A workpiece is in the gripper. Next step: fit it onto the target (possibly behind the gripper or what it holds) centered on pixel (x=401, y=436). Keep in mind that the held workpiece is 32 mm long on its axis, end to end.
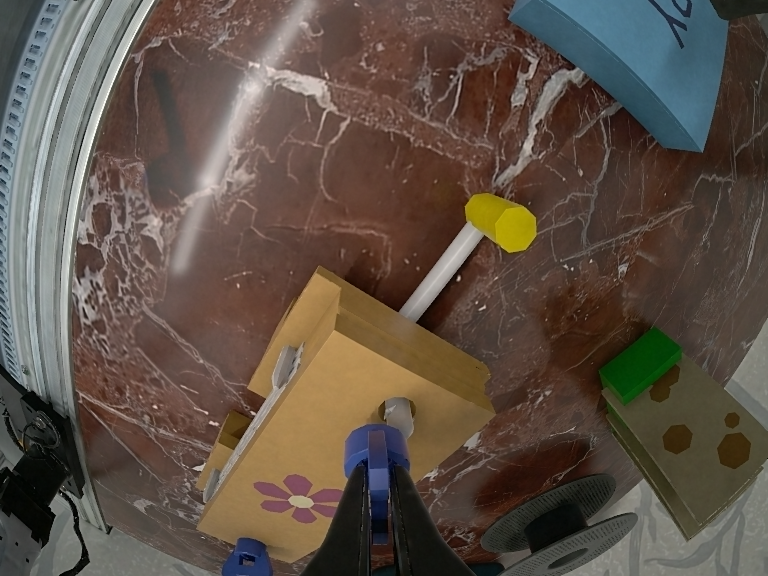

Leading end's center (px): (375, 445)
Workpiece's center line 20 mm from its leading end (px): (378, 489)
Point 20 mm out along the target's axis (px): (407, 483)
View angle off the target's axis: 49 deg
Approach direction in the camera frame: [-0.05, -0.39, 0.92]
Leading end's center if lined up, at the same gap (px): (401, 438)
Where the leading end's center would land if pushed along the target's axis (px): (375, 442)
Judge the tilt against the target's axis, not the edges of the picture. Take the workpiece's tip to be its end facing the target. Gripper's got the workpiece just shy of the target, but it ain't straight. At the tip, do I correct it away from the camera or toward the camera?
Toward
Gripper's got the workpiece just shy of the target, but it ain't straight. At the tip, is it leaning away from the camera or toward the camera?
Away
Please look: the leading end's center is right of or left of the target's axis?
Left
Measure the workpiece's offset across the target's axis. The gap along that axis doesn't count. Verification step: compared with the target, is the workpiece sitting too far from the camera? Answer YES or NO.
YES
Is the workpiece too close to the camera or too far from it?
Too far
